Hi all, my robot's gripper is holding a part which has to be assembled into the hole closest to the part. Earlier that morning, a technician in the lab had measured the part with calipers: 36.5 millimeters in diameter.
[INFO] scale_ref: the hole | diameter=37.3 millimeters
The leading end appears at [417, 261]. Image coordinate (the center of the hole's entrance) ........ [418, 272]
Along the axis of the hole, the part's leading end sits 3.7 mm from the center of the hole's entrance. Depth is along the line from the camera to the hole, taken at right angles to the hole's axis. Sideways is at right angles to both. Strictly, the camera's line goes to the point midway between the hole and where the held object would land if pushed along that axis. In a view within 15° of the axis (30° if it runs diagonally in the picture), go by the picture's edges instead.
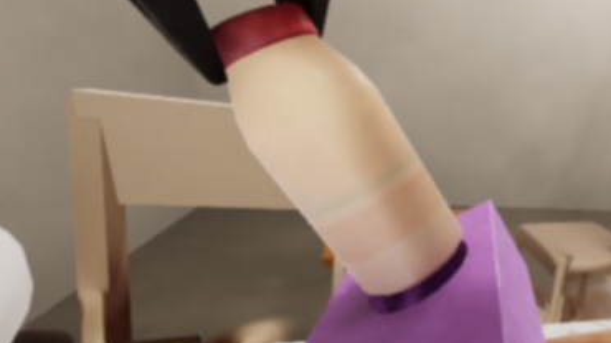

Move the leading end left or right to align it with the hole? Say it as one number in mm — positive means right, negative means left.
-1.8

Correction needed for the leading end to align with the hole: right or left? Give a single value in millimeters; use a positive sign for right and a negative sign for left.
-1.8

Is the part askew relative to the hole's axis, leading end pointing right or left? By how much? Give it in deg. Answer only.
0 degrees

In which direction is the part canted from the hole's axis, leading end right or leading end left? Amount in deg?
0 degrees

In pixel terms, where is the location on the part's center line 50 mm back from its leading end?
[325, 129]

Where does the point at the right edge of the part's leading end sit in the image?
[460, 232]

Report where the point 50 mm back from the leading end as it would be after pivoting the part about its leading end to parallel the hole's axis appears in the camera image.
[325, 129]

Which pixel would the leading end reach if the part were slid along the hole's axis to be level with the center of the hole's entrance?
[423, 269]
